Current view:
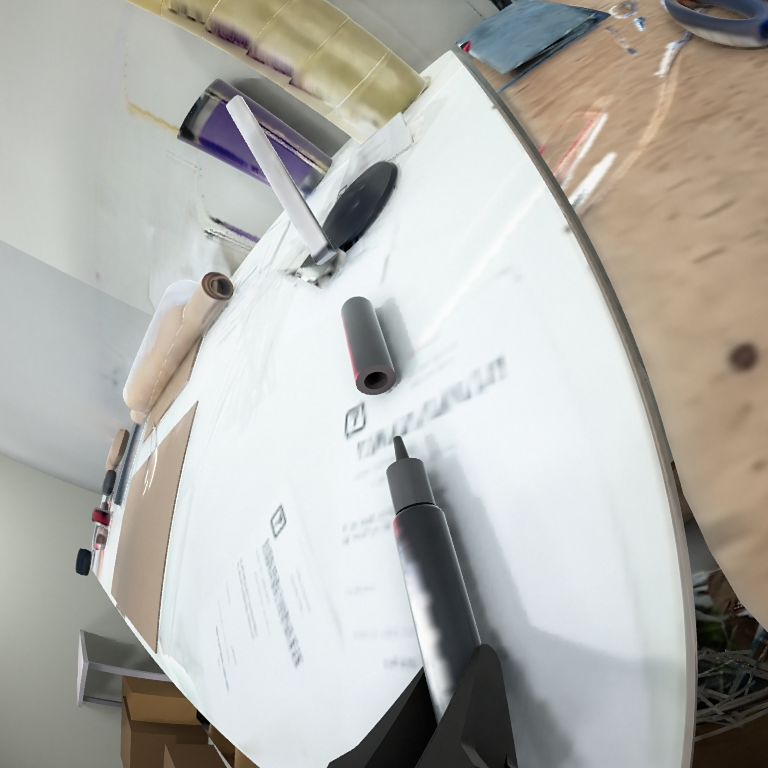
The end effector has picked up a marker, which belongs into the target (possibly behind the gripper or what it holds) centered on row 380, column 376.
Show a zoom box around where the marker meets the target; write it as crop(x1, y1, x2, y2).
crop(240, 310, 490, 560)
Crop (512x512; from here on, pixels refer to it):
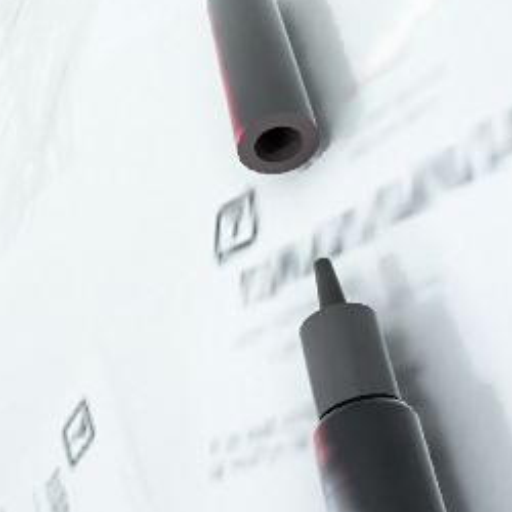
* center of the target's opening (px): [278, 144]
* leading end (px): [322, 262]
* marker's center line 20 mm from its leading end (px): [349, 370]
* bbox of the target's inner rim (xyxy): [254, 126, 303, 162]
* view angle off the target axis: 46°
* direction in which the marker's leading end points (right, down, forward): [-0.17, -0.67, 0.72]
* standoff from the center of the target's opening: 0.0288 m
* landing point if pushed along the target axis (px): [285, 134]
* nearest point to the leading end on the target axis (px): [313, 271]
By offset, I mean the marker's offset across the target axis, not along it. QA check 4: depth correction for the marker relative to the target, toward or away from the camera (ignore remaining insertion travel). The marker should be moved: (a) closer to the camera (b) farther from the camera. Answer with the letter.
b
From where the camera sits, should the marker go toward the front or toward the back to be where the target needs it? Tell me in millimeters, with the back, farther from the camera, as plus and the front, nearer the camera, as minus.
+2.0 mm
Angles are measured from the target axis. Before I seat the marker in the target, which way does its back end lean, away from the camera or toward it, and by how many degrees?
Toward the camera, by 3 degrees.
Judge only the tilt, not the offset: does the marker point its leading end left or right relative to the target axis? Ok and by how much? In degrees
right, 1°
